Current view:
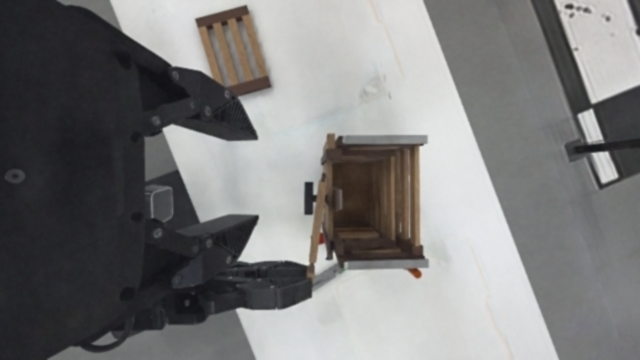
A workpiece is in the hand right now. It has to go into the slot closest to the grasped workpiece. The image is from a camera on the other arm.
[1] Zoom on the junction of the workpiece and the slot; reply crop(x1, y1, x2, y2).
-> crop(270, 120, 370, 220)
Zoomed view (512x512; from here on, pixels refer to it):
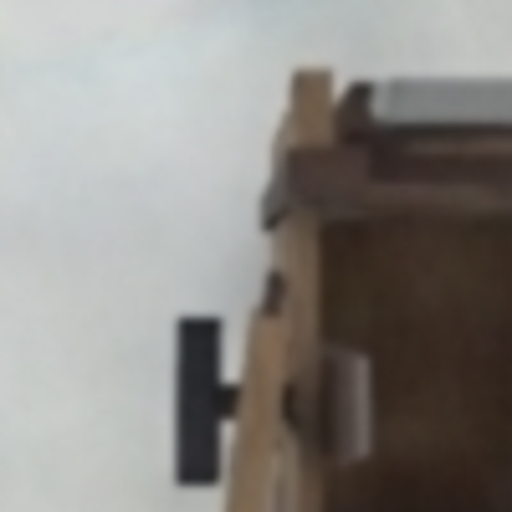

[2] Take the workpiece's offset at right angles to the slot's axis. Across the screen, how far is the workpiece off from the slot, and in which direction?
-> 9 mm to the left

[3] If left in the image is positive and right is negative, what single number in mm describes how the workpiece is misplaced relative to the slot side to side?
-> +9 mm

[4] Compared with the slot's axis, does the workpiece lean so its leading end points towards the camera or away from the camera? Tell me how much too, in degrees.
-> 7° towards

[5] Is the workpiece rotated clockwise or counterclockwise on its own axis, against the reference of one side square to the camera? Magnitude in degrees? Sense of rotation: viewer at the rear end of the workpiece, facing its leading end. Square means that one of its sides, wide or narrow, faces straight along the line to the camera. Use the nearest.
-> Can't tell exactly from this view: probably between 15° clockwise and 32° counterclockwise. A closer look or another angle would help.

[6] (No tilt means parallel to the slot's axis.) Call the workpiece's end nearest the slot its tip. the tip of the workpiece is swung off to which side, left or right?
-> right

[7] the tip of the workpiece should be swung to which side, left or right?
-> left

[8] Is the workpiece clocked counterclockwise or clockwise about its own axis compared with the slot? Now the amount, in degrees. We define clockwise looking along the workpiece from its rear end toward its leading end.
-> Unclear from this view: probably between 15° clockwise and 33° counterclockwise. A closer look or another angle would help.
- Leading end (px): (276, 271)
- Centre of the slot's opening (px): (312, 200)
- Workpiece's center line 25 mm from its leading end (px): (262, 374)
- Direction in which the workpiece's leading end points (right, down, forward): [0.13, -0.98, -0.13]
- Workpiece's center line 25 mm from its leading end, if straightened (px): (277, 376)
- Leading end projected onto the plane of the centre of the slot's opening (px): (275, 197)
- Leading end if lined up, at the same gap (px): (313, 271)
